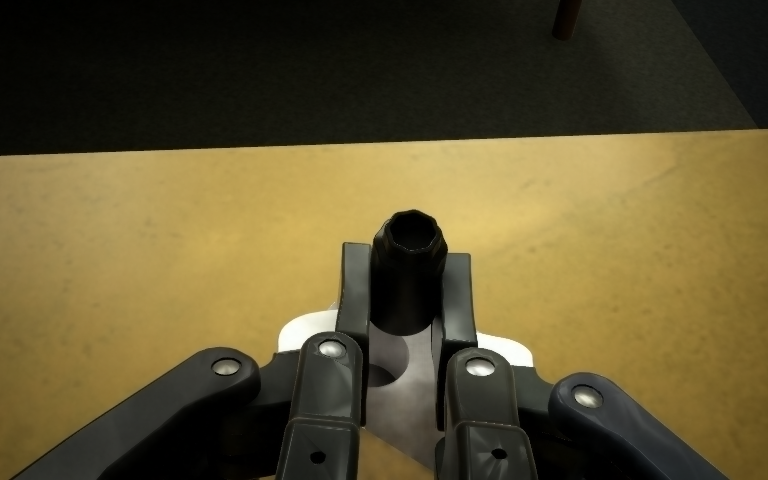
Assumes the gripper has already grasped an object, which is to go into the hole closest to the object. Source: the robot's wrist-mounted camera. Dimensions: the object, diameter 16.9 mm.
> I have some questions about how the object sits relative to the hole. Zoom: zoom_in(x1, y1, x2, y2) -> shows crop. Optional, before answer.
zoom_in(240, 160, 510, 430)
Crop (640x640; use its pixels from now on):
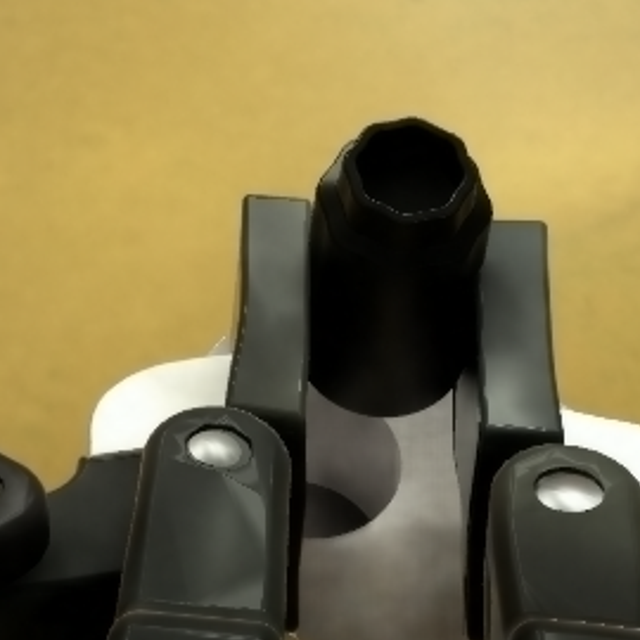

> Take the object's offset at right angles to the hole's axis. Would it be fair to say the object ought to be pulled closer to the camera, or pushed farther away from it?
pulled

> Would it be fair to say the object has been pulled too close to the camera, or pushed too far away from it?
pushed

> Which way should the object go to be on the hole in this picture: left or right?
left

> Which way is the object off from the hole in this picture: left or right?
right

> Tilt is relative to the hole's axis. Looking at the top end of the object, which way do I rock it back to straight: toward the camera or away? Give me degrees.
Away from the camera, 8°

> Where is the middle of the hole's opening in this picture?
(307, 458)

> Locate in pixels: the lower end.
(380, 343)

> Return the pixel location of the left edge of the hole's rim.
(213, 444)

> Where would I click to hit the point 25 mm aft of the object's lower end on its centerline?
(405, 196)

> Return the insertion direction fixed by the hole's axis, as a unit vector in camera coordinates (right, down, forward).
[-0.09, 0.68, 0.73]

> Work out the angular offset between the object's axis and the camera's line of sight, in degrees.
32°

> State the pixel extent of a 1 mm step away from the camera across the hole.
8.0

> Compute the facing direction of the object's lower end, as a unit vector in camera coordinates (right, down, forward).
[-0.07, 0.58, 0.81]

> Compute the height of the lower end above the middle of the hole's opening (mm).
15.2 mm

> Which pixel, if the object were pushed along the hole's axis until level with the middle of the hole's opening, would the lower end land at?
(364, 436)

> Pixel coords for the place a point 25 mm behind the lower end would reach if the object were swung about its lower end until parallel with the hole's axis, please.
(410, 166)
